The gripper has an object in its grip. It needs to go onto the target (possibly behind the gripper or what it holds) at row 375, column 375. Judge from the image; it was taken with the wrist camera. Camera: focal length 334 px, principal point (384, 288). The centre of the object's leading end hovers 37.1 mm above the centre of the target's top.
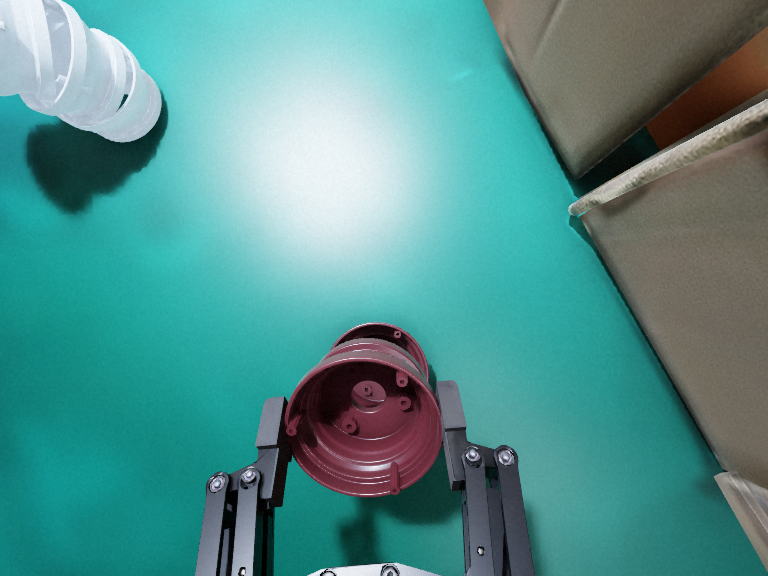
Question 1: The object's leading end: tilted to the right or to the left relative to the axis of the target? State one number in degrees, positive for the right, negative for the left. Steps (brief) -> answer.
Leading end at (369, 392)
30 mm back along its center line: (362, 436)
If it were straight, that would be at (362, 414)
The difference has a component of 0.0 px to the right
At about 2.74 px/mm, that's 0.0 / 2.74 = 0.0 mm
Its back end leans asin(0.0 / 30) = 0° that way
=> 0
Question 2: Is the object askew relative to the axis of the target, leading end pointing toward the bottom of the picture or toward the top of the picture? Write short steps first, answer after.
Leading end at (369, 392)
30 mm back along its center line: (362, 436)
If it were straight, that would be at (362, 414)
The difference has a component of 22.7 px toward the bottom of the picture
At about 2.8 px/mm, that's 22.7 / 2.8 = 8.1 mm
Its back end leans asin(8.1 / 30) = 16° that way, so its leading end points toward the top of the picture
=> Up
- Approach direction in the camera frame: [0.04, 0.04, 1.00]
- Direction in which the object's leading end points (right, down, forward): [0.04, -0.23, 0.97]
